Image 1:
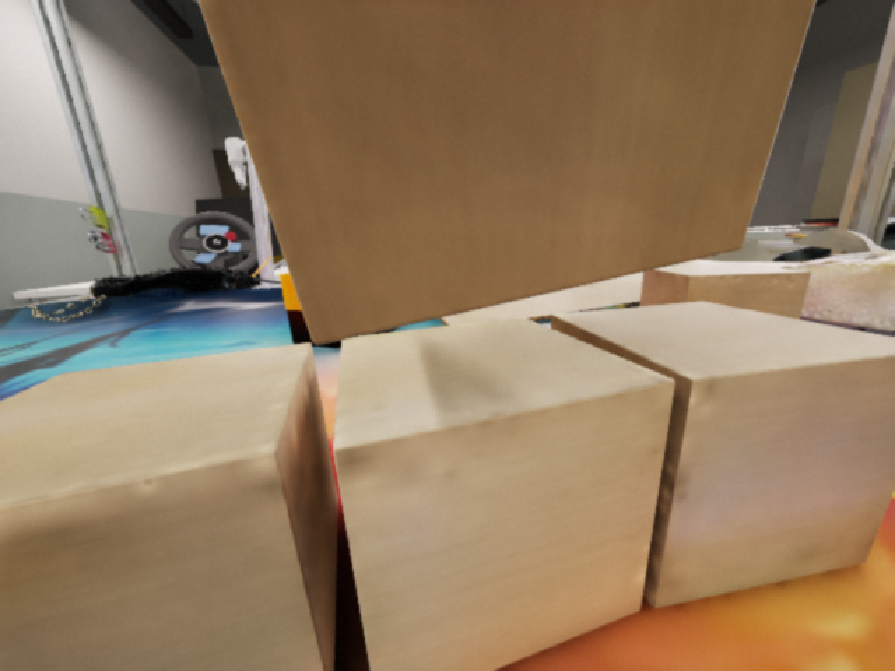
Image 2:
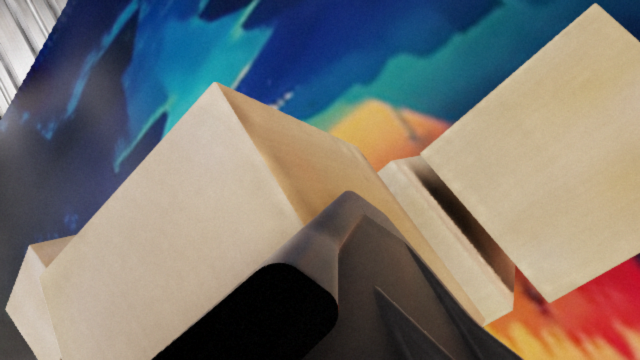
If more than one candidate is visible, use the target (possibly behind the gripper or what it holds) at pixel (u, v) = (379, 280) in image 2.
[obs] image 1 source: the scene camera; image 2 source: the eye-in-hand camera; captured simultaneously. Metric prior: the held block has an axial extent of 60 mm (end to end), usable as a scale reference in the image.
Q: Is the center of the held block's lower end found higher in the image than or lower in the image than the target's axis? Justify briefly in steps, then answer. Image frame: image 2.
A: Leading end at [336, 283], target at [379, 280]
Gap along the axis ≈ 24.4 mm
Pushed straight on, it lands at [365, 260]
Its miss has a component of 18.1 px up in the image
Scale that way ≈ 2.82 px/mm
Offset = 18.1 / 2.82 = 6.4 mm
Answer: higher
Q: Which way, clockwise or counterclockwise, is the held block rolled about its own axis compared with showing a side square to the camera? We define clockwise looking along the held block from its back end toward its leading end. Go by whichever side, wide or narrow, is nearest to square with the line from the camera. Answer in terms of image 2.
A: counterclockwise
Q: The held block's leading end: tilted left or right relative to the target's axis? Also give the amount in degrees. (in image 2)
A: 2° right
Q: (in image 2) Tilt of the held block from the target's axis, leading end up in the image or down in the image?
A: down
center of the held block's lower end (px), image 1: [475, 248]
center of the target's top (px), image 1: [468, 353]
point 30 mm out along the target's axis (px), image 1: [463, 221]
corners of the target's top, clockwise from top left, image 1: [340, 337], [522, 315], [679, 380], [330, 450]
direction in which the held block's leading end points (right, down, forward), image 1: [0.11, 0.88, 0.46]
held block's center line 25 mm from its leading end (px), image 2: [289, 296]
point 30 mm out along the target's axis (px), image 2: [344, 315]
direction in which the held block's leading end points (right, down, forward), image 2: [0.47, 0.10, 0.87]
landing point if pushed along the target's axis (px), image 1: [478, 365]
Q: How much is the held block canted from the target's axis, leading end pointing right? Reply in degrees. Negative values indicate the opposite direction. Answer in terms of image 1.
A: 3
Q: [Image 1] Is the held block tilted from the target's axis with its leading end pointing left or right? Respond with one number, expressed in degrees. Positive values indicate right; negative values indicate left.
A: 3
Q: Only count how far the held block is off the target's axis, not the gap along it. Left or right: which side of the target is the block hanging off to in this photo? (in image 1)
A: right
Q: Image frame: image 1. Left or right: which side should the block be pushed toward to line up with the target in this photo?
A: left
